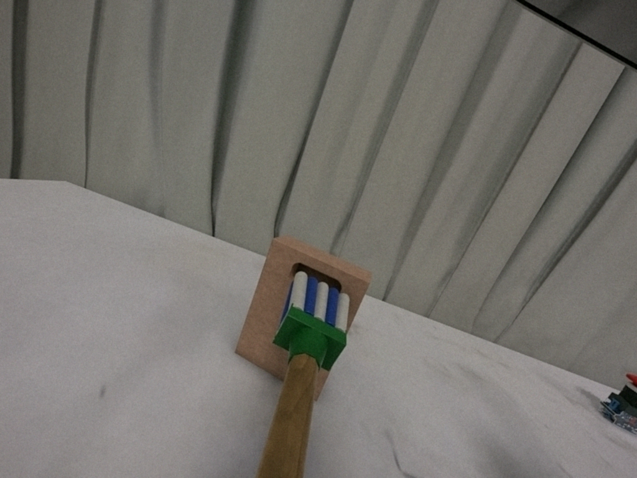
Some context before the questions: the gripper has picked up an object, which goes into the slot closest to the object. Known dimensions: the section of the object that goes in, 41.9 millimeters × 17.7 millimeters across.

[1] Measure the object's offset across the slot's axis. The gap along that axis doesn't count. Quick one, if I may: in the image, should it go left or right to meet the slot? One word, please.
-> left
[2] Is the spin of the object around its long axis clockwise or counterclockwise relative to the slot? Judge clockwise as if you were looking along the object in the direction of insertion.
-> Clockwise
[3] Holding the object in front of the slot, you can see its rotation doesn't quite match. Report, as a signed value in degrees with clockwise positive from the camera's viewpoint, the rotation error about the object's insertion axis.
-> +7 degrees
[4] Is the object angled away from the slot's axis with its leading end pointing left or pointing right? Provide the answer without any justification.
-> Left
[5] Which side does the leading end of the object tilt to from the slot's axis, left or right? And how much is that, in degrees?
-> Left, 9 degrees
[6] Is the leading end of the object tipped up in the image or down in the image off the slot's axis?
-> Up
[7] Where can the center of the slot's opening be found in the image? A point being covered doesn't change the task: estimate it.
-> (314, 281)
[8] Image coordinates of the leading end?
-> (320, 291)
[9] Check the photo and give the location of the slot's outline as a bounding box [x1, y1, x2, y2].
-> [289, 262, 341, 301]
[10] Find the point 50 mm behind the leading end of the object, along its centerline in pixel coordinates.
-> (309, 339)
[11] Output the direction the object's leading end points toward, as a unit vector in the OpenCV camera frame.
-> [0.11, -0.27, 0.96]
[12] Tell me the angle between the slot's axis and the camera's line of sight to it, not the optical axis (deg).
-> 24 degrees
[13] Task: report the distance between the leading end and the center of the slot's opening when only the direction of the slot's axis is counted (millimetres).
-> 19.5 mm
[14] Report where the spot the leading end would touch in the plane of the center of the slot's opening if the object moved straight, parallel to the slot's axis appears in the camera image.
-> (326, 283)
